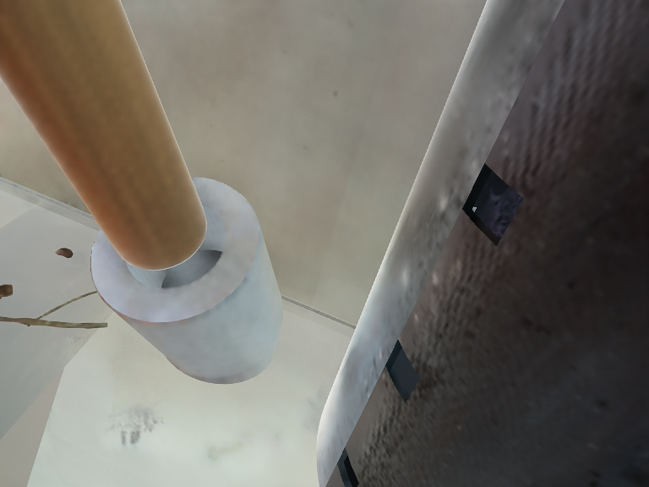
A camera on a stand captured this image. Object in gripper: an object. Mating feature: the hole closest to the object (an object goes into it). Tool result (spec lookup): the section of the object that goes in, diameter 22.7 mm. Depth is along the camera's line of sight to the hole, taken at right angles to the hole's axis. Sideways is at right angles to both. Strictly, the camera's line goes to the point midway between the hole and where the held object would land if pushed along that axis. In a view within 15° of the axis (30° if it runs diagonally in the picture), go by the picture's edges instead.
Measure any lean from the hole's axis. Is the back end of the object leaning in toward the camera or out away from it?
away
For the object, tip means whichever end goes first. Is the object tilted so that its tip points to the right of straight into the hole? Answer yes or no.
no
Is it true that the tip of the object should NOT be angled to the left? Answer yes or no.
yes
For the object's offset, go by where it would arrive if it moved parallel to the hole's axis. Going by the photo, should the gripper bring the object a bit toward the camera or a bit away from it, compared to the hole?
A bit away from the camera, 1.1 mm.
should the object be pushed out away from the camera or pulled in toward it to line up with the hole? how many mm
pushed out away from the camera, 1.1 mm
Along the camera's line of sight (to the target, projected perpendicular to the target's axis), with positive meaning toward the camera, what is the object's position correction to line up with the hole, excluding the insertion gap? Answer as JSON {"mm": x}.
{"mm": -1.1}
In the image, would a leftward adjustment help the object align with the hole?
No
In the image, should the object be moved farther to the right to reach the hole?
Yes
